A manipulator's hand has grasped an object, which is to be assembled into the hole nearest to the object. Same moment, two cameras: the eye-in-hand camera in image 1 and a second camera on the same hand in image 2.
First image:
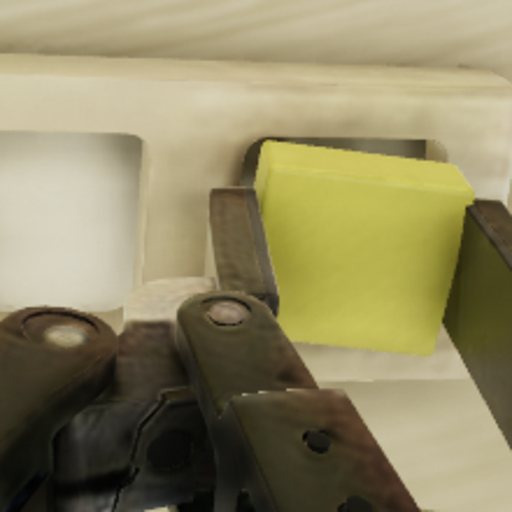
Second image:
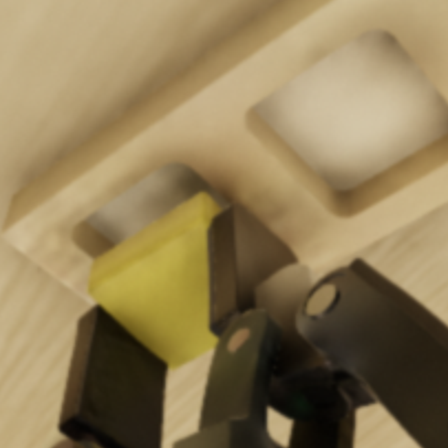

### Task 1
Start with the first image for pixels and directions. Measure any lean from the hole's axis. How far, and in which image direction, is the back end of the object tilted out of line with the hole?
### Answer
7.2° to the left
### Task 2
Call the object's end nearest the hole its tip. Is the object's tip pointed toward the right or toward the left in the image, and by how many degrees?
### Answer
Toward the right, 7.2°
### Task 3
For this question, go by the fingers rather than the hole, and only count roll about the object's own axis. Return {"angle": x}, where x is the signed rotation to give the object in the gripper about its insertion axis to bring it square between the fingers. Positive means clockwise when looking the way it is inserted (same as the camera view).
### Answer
{"angle": -5.6}
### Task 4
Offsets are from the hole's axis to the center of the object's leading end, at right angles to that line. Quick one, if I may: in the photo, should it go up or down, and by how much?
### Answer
Down, 3.6 mm
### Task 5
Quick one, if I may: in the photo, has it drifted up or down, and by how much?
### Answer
Up, 3.6 mm
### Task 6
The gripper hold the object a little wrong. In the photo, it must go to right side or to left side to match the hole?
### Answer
Right side
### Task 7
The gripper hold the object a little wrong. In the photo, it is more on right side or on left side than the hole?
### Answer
Left side
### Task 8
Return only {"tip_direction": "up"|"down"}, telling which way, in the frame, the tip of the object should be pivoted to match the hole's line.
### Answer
{"tip_direction": "down"}
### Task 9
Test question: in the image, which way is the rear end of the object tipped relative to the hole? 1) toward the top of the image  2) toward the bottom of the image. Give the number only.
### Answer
2
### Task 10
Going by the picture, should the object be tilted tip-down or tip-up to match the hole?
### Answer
tip-down
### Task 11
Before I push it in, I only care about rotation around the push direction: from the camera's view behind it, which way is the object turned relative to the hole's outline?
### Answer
Clockwise
